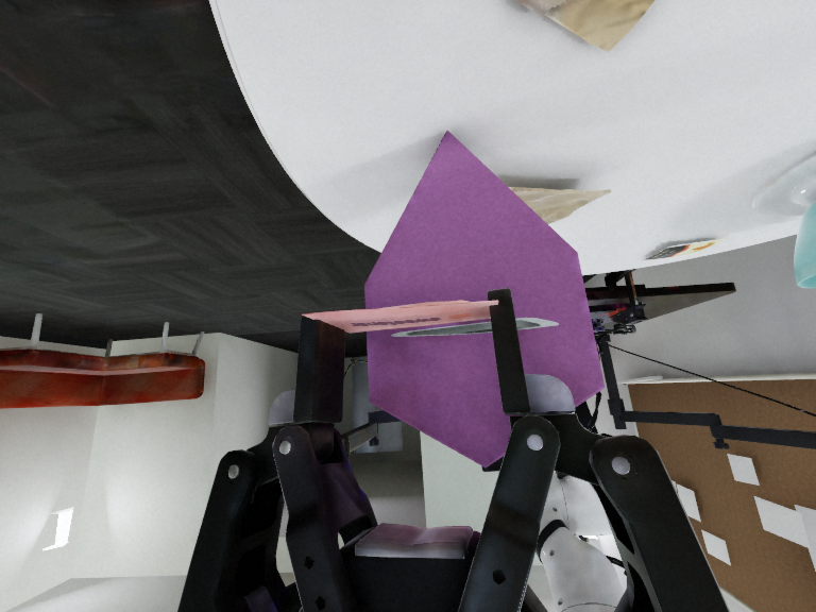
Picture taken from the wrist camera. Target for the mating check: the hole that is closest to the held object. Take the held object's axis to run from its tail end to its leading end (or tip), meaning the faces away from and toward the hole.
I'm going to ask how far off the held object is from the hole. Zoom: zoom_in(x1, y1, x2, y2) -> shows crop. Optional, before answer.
zoom_in(250, 180, 600, 530)
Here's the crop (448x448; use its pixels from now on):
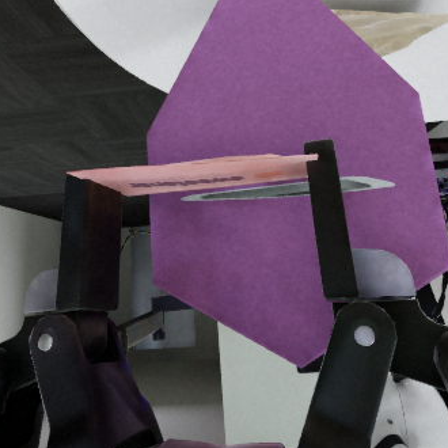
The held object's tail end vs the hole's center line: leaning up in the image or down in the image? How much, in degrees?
up, 0.9 degrees
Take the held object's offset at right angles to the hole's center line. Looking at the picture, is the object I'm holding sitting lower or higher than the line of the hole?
lower
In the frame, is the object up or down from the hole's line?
It's down from the line in the frame.
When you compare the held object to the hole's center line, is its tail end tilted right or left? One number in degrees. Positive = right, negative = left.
-0.4
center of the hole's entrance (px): (281, 191)
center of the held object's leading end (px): (215, 187)
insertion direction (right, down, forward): [0.26, 0.21, 0.94]
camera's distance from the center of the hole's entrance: 16.6 cm
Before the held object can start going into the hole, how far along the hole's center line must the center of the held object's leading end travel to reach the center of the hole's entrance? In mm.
Unclear from nearly end-on: roughly 26 to 43 mm. A look from the side would help.
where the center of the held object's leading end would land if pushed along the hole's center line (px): (234, 200)
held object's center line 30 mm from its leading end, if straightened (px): (188, 168)
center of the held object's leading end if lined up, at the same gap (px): (272, 176)
